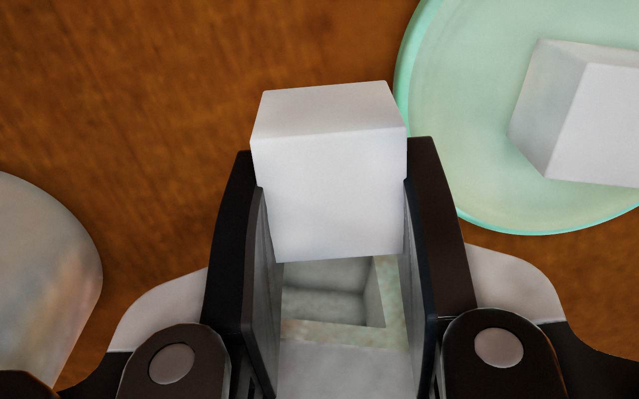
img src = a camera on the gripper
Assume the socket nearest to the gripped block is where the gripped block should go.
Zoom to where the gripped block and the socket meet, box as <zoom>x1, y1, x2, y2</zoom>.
<zoom>140, 19, 520, 399</zoom>
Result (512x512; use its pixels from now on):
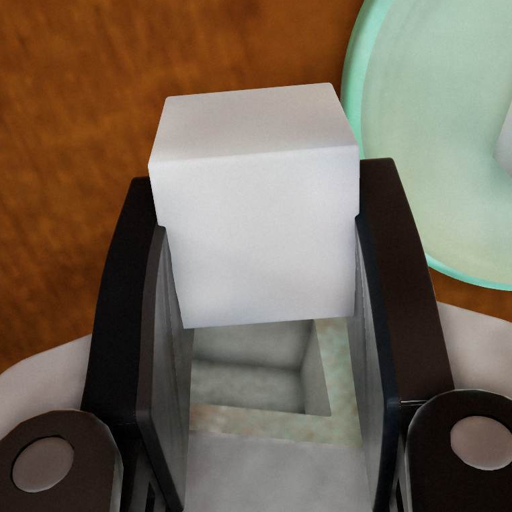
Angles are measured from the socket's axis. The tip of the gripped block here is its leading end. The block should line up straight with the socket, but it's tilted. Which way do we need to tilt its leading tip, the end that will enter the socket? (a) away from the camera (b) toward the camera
b
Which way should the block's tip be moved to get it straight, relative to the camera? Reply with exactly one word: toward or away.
toward
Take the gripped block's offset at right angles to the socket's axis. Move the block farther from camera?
Yes
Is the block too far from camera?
No
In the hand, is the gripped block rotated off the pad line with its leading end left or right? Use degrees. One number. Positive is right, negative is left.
0
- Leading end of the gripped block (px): (263, 273)
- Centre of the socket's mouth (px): (251, 355)
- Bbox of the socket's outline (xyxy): [173, 303, 332, 417]
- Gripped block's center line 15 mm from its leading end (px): (255, 182)
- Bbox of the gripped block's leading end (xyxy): [175, 226, 358, 331]
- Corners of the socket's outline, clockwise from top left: (183, 303), (314, 319), (332, 417), (173, 400)
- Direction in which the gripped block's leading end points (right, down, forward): [0.09, 0.85, 0.52]
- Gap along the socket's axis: 21.8 mm
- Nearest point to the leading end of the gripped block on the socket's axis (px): (274, 251)
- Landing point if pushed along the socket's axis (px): (240, 381)
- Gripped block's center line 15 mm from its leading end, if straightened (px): (282, 183)
